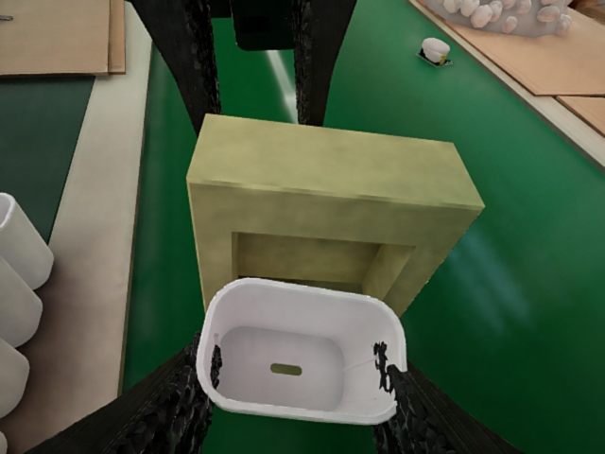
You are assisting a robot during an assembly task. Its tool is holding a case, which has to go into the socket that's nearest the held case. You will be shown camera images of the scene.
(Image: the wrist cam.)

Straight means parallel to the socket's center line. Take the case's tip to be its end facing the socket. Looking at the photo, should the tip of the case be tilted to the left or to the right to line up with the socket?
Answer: To the left.
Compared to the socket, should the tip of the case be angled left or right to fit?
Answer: Left.
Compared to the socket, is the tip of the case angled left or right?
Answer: Right.
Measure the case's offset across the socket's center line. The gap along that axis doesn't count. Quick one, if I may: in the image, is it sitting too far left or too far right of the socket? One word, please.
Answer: left
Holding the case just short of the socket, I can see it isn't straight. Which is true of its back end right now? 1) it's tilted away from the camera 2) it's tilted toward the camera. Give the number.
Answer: 1
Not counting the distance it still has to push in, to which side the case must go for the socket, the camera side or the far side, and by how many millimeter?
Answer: To the camera side, 1.6 mm.
